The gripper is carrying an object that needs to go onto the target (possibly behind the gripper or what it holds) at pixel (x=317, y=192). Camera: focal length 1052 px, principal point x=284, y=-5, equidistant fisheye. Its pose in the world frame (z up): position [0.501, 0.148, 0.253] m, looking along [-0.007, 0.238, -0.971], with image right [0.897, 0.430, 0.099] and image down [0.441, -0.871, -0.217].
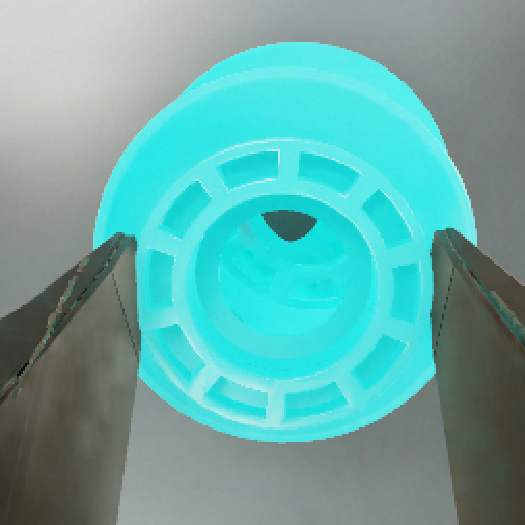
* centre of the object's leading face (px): x=285, y=258
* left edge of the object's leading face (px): x=94, y=253
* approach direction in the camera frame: [-0.10, 0.22, 0.97]
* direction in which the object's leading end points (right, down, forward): [0.02, 0.09, 1.00]
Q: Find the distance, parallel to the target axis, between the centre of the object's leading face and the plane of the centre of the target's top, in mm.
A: Hard to tell from nearly end-on: about 1 to 20 mm. A side view would settle it.
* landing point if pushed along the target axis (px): x=277, y=256
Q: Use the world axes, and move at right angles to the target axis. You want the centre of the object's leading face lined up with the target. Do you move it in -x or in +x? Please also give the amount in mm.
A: +x, 1.5 mm
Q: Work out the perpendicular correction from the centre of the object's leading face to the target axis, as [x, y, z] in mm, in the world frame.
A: [1.5, 13.2, 0.0]
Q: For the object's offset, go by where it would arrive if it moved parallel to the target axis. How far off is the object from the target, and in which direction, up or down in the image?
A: 11.3 mm down
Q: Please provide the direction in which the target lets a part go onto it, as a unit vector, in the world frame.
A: [0.00, 0.00, -1.00]
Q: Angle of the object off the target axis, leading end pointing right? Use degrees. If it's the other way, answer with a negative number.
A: +7
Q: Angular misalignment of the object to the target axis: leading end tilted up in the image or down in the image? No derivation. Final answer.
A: up
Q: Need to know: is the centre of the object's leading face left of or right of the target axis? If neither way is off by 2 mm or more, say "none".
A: left
